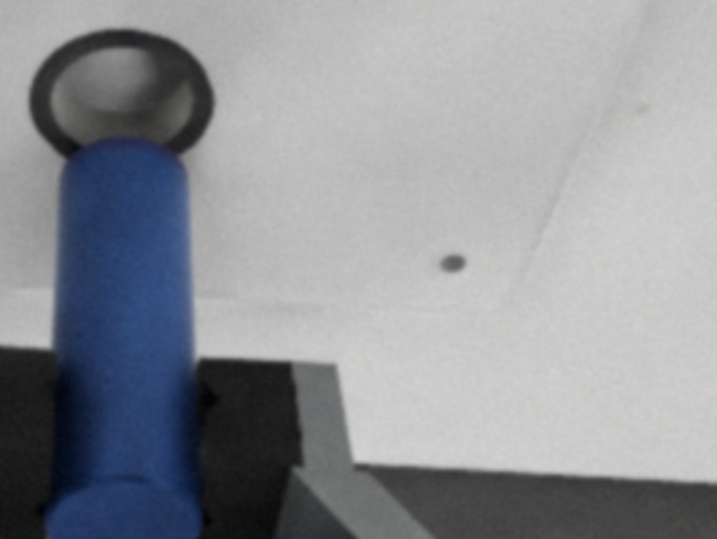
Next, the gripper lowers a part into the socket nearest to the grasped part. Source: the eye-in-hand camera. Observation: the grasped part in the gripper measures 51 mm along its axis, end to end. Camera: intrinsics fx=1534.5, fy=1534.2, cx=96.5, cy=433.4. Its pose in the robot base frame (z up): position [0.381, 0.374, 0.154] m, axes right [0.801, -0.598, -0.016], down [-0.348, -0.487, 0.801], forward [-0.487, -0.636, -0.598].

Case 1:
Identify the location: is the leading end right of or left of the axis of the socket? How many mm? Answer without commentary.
Right, 0.3 mm
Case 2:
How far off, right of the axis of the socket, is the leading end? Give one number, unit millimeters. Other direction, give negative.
0.3
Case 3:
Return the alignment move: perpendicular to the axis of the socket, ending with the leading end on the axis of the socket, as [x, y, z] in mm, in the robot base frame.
[5.6, 8.2, 0.0]
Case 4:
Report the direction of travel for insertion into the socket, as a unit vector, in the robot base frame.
[0.00, 0.00, -1.00]
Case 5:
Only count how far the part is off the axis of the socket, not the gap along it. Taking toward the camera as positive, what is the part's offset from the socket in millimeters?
-9.9 mm
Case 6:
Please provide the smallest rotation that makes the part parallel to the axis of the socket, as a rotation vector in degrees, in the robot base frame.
[1, -1, 0]
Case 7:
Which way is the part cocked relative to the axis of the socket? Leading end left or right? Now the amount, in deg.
0°
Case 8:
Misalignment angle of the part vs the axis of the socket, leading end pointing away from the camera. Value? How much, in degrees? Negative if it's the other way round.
1
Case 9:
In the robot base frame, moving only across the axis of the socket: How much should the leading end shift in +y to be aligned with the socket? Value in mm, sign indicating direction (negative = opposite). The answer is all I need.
8.2
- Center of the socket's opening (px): [121, 104]
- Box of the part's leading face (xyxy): [58, 133, 189, 231]
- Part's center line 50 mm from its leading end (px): [123, 521]
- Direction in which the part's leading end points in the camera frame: [0.01, -0.79, 0.62]
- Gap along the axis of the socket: 3.0 mm
